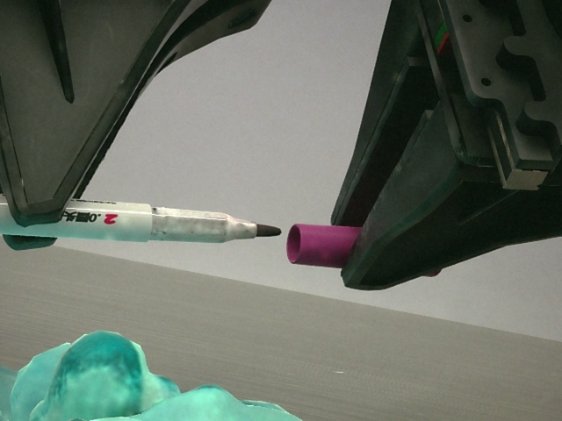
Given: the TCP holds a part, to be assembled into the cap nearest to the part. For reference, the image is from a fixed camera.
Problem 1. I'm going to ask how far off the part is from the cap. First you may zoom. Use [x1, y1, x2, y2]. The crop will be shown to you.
[180, 150, 340, 310]
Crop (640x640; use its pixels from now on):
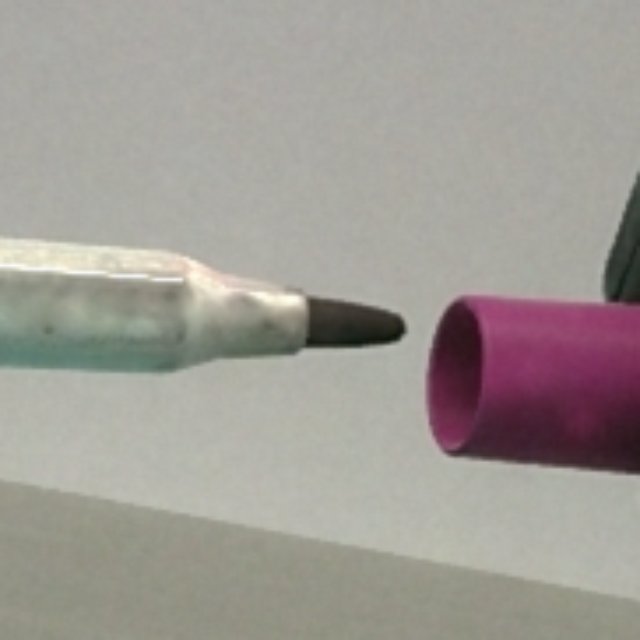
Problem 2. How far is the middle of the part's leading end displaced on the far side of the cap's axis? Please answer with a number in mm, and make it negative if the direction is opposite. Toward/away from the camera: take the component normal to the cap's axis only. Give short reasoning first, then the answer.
Leading end at [405, 328], cap at [455, 375]
Gap along the axis ≈ 3.5 mm
Pushed straight in, it lands at [454, 332]
Its miss has a component of 4.5 px to the far side
Scale that way ≈ 5.61 px/mm
Offset = 4.5 / 5.61 = 0.8 mm
So: 0.8
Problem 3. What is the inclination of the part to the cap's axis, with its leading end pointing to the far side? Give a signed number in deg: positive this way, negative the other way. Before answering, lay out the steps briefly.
Leading end at [405, 328]
20 mm back along its center line: [114, 310]
If it were straight, that would be at [119, 305]
The difference has a component of 5.3 px to the far side
At about 5.13 px/mm, that's 5.3 / 5.13 = 1.0 mm
Its back end leans asin(1.0 / 20) = 3° that way, so its leading end points to the near side
So: -3
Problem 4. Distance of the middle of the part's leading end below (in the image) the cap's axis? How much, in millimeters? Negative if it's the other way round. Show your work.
Leading end at [405, 328], cap at [455, 375]
Gap along the axis ≈ 3.5 mm
Pushed straight in, it lands at [454, 332]
Its miss has a component of 42.6 px toward the top of the picture
Scale that way ≈ 15.18 px/mm
Offset = 42.6 / 15.18 = 2.8 mm
So: -2.8
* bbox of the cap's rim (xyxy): [429, 306, 481, 444]
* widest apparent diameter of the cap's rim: 138 px
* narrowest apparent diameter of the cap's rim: 51 px
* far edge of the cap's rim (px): [429, 373]
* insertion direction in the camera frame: [0.93, 0.08, 0.36]
